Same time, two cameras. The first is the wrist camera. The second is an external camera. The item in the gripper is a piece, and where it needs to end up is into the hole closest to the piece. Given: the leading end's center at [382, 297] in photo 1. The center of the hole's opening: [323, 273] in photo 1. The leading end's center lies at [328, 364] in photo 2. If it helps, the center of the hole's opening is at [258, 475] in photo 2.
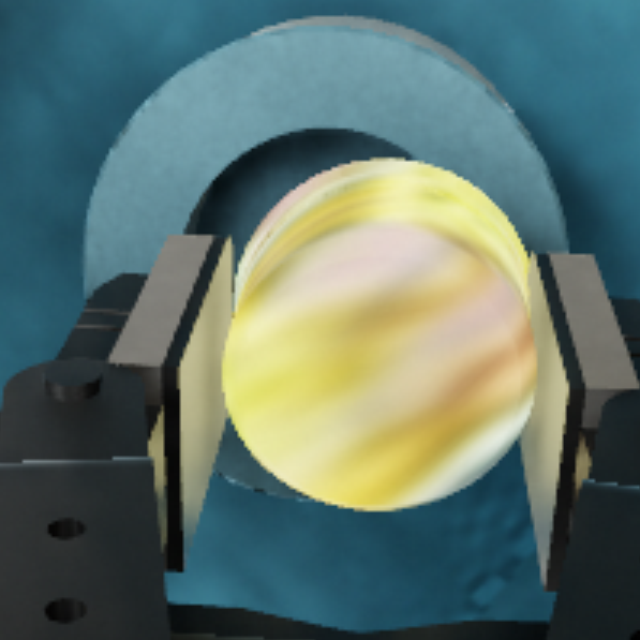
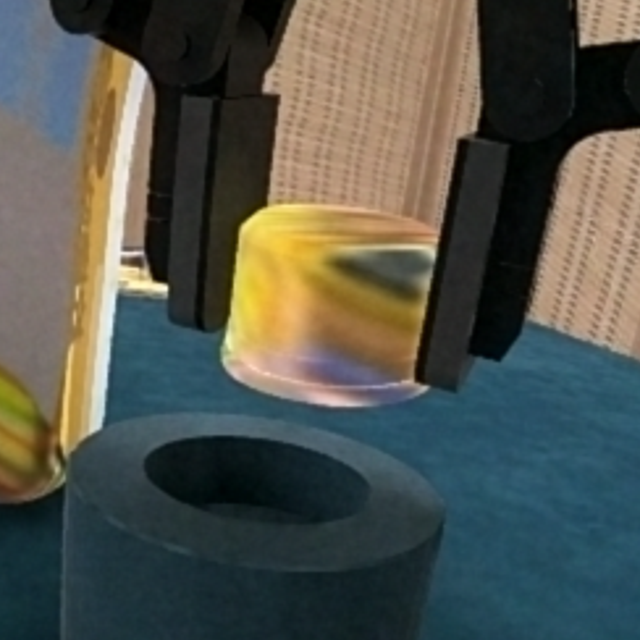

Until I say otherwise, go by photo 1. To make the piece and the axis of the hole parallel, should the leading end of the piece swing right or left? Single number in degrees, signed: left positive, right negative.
0

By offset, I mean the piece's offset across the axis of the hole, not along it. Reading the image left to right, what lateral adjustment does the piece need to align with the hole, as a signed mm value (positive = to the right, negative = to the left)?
-8.4 mm

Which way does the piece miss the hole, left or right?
right

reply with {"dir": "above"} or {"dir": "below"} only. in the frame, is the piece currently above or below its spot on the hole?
{"dir": "above"}

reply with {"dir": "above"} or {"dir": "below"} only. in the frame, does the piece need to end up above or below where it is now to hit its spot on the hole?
{"dir": "below"}

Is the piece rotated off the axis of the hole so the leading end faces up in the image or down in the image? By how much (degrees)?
9 degrees up

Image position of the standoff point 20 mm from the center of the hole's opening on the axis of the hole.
[312, 310]

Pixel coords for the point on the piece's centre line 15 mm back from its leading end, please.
[378, 350]

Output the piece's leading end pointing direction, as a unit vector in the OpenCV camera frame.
[0.04, -0.36, 0.93]

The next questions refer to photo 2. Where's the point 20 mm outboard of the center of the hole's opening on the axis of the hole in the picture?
[275, 363]

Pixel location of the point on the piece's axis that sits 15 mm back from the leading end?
[339, 277]

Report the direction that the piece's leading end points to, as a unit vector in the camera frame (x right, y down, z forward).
[-0.15, 0.90, 0.40]

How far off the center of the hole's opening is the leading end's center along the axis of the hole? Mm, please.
21.4 mm

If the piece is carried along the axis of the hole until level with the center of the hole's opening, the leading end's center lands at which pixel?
[307, 483]

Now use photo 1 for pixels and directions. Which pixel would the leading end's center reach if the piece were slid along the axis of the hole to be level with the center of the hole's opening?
[385, 259]
